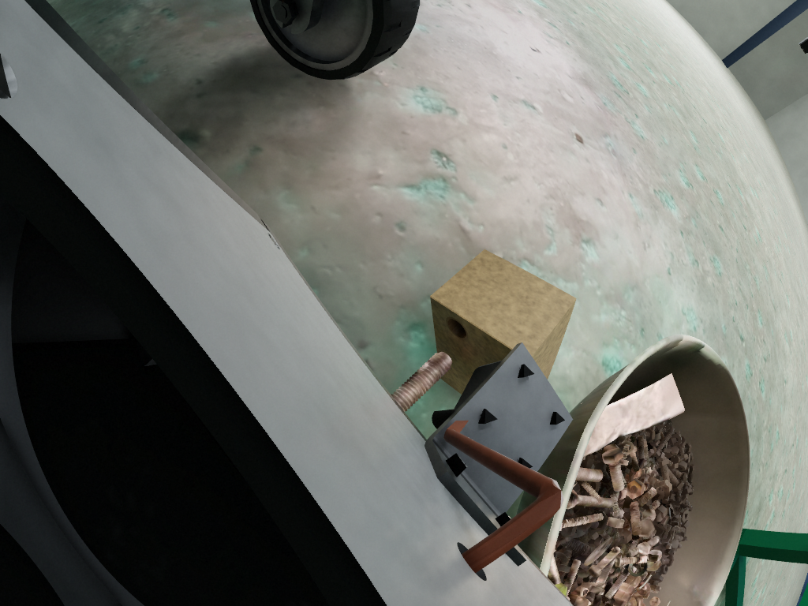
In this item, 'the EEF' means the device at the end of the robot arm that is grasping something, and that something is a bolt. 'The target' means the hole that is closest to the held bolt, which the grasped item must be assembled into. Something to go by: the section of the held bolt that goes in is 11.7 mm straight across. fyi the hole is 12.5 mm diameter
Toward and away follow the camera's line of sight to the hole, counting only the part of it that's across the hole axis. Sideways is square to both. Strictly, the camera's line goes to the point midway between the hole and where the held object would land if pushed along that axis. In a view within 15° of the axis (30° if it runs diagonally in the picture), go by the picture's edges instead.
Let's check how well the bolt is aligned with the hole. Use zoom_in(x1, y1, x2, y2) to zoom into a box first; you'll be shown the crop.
zoom_in(370, 300, 490, 420)
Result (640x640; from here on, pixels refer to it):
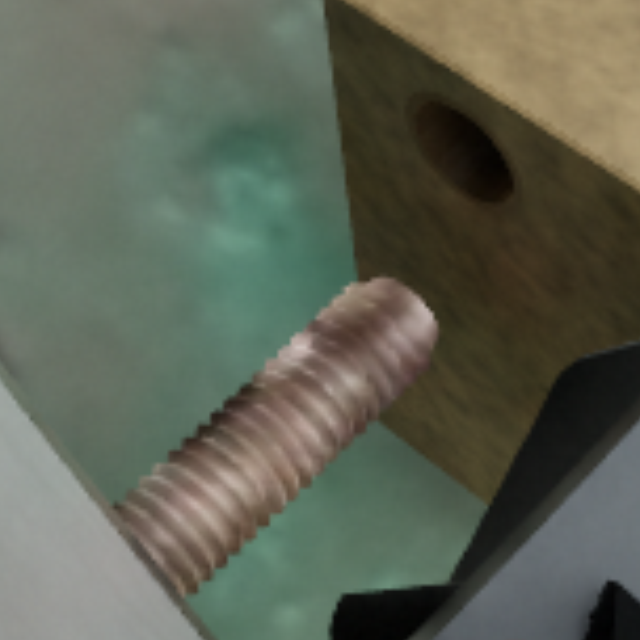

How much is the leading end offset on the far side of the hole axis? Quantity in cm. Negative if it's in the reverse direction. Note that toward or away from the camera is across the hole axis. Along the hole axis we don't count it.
1.62

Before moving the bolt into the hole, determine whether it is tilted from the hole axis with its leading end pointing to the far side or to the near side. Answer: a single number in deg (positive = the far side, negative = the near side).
3

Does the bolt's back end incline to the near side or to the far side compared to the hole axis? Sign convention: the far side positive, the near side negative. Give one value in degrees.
-3

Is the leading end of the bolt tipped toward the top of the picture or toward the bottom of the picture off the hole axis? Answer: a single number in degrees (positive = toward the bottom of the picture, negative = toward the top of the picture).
0

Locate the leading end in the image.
(405, 310)

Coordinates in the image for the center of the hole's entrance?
(463, 153)

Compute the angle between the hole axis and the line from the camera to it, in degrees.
64°

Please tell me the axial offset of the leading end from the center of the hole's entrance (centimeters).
0.91 cm

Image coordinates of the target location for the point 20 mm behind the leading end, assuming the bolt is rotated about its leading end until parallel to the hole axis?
(267, 442)

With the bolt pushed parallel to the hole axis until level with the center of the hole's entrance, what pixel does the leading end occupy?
(463, 253)
